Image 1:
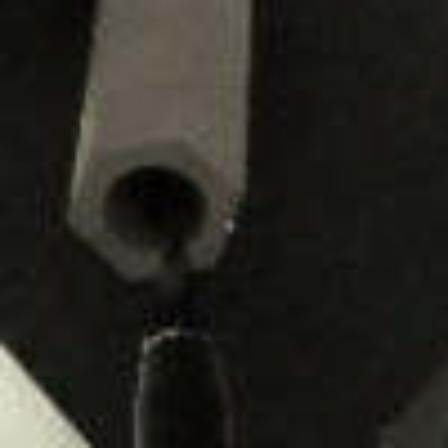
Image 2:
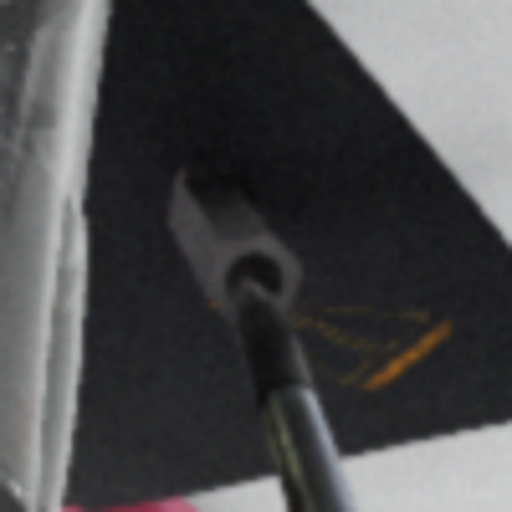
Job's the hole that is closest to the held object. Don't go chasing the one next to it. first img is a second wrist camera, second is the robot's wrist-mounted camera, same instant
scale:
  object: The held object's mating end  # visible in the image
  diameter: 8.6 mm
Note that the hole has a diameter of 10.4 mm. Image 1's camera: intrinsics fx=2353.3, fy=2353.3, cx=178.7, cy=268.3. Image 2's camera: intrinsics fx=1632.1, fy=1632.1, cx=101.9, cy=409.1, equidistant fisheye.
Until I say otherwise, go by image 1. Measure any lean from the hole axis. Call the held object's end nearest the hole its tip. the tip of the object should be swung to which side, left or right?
right

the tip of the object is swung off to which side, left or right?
left

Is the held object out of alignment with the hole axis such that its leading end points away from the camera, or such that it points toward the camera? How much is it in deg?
away, 1°
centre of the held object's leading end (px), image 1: (174, 243)
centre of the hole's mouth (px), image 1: (154, 209)
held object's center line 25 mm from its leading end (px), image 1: (181, 396)
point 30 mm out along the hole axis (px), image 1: (138, 392)
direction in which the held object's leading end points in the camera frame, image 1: [-0.03, -0.56, 0.83]
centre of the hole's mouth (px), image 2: (254, 281)
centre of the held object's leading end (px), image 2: (246, 283)
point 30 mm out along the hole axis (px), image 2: (284, 327)
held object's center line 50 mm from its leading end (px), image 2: (276, 370)
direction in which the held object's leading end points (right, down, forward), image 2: [0.00, -0.33, 0.95]
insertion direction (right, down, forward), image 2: [-0.07, -0.32, 0.94]
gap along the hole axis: 5 mm
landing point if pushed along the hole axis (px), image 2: (242, 276)
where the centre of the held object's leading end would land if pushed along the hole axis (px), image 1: (176, 216)

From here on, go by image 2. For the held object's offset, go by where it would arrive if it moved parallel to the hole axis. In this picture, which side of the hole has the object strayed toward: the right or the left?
It has strayed toward the left.

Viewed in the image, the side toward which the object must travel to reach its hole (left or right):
Right

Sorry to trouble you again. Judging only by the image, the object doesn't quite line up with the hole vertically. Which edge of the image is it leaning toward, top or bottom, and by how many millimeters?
Top, 1 mm

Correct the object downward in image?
Yes

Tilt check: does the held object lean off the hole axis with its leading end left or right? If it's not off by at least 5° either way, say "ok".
ok

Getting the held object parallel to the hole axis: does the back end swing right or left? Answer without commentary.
right
